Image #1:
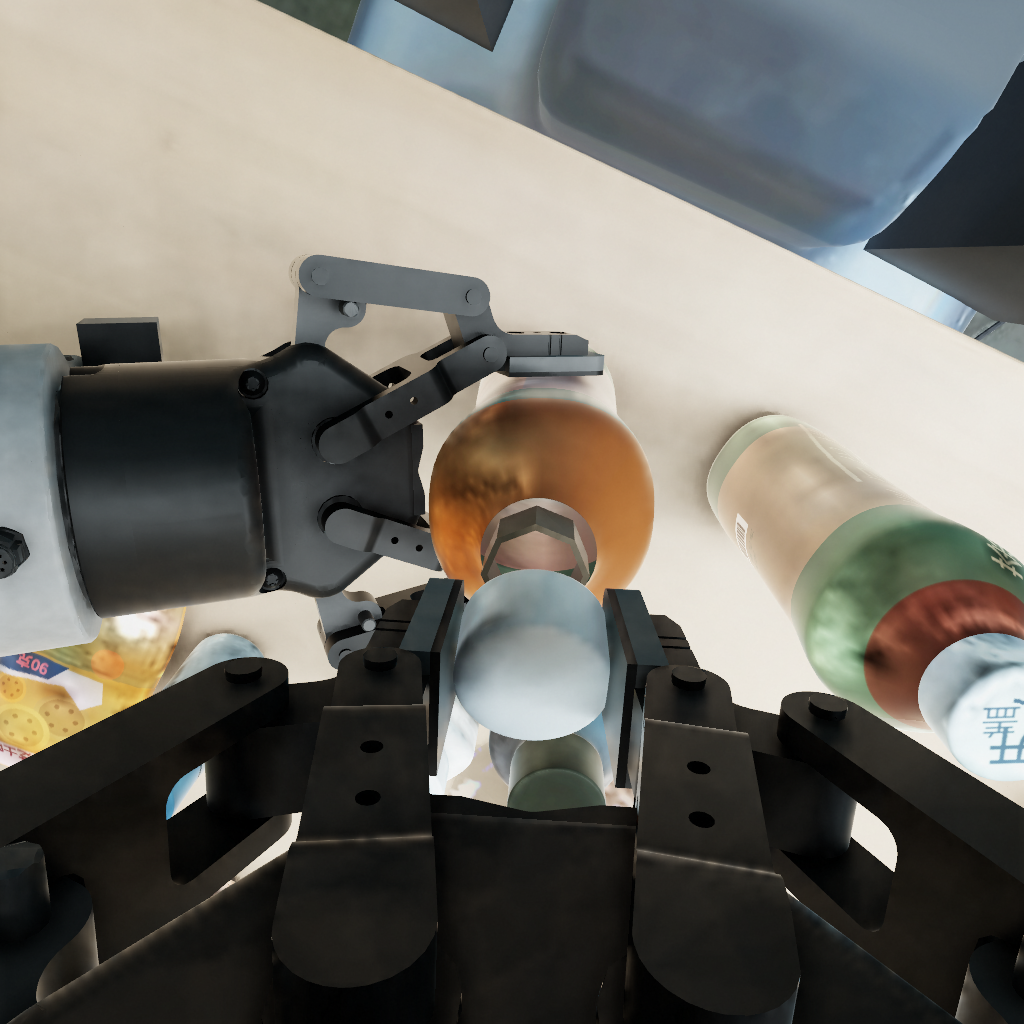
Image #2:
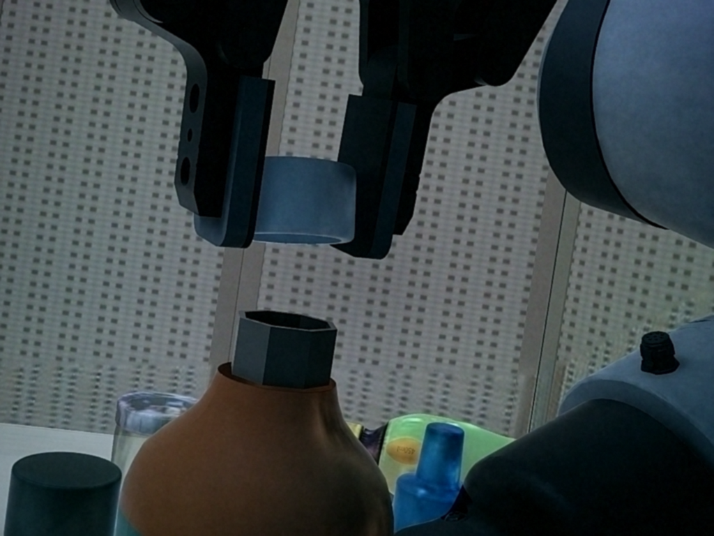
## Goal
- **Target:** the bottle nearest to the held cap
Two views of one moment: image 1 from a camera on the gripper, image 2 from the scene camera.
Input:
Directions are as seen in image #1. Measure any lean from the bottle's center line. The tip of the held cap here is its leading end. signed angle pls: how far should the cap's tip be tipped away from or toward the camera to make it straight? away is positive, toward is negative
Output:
+12°
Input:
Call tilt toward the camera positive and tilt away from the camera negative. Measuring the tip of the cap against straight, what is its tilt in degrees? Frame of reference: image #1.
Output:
+12°
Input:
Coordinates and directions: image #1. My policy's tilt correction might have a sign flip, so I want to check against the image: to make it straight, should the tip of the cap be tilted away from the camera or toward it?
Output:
The tip should be tilted away from the camera.
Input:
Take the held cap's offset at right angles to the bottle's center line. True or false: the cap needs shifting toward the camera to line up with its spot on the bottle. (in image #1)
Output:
True
